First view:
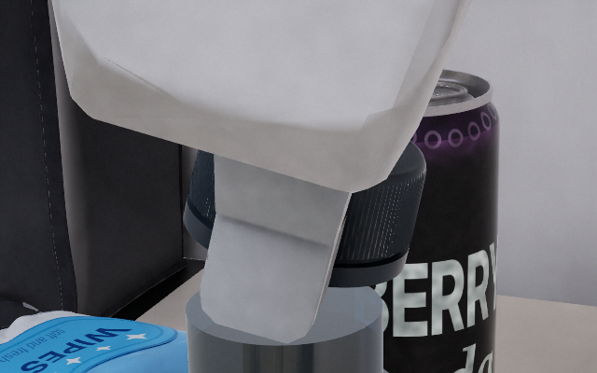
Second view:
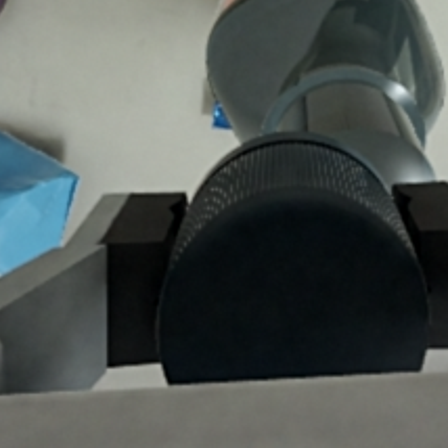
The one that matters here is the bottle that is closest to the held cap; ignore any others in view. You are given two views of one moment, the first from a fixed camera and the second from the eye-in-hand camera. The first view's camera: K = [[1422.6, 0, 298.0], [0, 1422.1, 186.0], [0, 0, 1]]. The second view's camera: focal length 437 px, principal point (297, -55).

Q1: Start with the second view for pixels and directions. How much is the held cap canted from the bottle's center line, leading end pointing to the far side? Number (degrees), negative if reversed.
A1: 13
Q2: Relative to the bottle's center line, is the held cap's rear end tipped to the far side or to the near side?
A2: near side
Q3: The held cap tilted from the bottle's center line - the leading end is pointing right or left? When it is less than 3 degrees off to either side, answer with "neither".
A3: neither
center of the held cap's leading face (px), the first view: (294, 237)
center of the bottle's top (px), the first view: (284, 305)
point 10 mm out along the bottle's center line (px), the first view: (282, 248)
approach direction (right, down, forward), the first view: [0.02, 0.95, 0.30]
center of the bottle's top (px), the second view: (356, 201)
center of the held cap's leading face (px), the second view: (291, 240)
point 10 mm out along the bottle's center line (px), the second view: (367, 247)
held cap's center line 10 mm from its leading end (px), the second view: (293, 283)
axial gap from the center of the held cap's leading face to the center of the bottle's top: 7 mm
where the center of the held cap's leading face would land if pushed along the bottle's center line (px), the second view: (289, 207)
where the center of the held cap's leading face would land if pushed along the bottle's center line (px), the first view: (295, 276)
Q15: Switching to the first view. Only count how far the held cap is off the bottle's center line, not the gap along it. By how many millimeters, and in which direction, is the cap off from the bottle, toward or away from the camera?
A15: 13 mm away from the camera
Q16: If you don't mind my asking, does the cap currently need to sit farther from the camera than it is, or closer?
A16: closer
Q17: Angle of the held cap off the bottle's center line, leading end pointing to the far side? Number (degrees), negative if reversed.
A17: 3
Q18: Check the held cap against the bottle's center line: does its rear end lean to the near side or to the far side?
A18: near side
